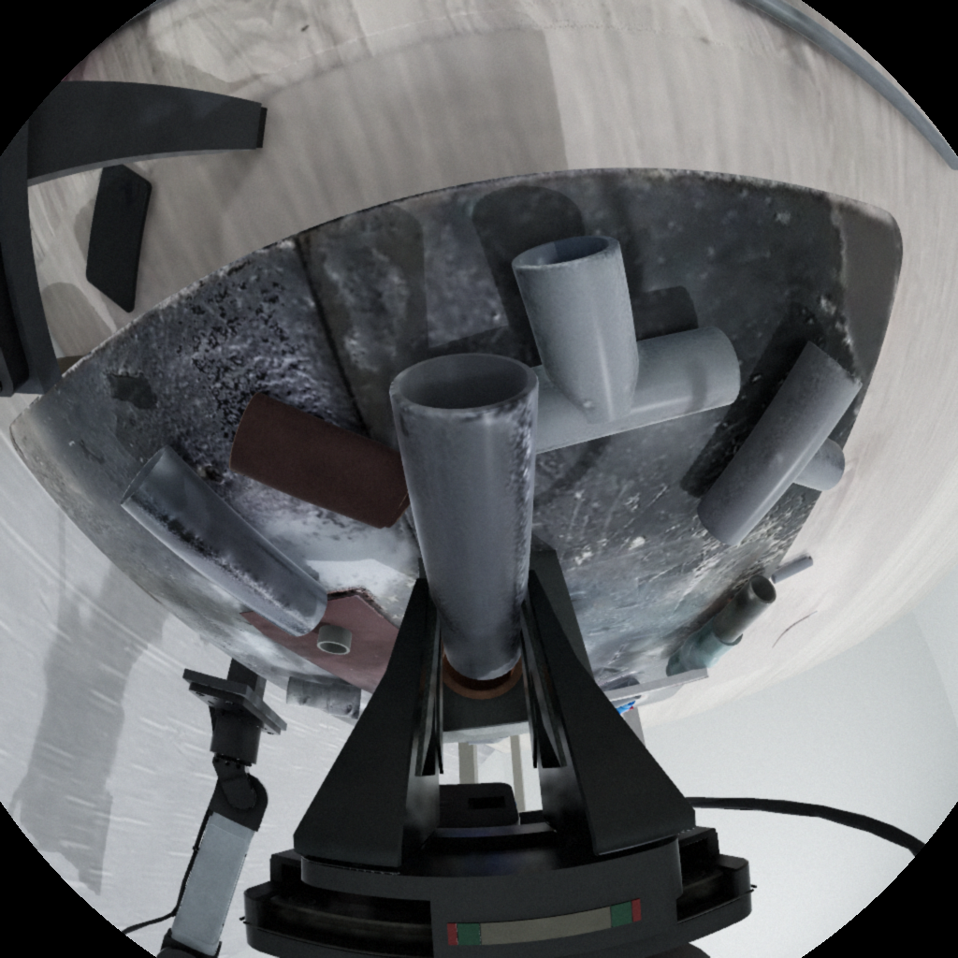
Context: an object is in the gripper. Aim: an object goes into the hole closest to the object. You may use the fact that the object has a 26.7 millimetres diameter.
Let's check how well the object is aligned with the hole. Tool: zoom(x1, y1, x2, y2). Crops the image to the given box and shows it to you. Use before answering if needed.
zoom(320, 440, 690, 810)
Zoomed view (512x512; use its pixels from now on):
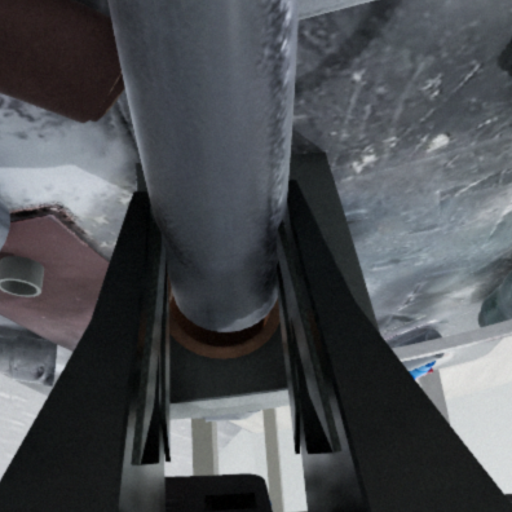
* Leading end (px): (225, 284)
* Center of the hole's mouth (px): (221, 299)
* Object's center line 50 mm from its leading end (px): (215, 156)
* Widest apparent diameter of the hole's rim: 102 px
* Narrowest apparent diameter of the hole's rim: 91 px
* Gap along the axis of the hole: 15.4 mm
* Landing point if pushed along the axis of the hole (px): (220, 305)
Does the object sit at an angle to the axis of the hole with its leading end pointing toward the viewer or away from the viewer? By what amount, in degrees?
Toward, 3 deg
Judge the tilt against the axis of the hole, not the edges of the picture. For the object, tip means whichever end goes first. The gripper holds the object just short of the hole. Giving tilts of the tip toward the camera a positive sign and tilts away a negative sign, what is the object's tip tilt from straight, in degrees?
+3°
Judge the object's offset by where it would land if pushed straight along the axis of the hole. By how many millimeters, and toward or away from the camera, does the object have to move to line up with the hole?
1.9 mm away from the camera.
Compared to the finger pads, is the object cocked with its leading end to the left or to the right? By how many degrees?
Right, 1 deg
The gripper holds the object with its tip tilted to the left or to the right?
The tip is tilted to the right.
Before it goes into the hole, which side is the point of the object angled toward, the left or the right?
It's angled toward the right.
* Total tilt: 9 deg
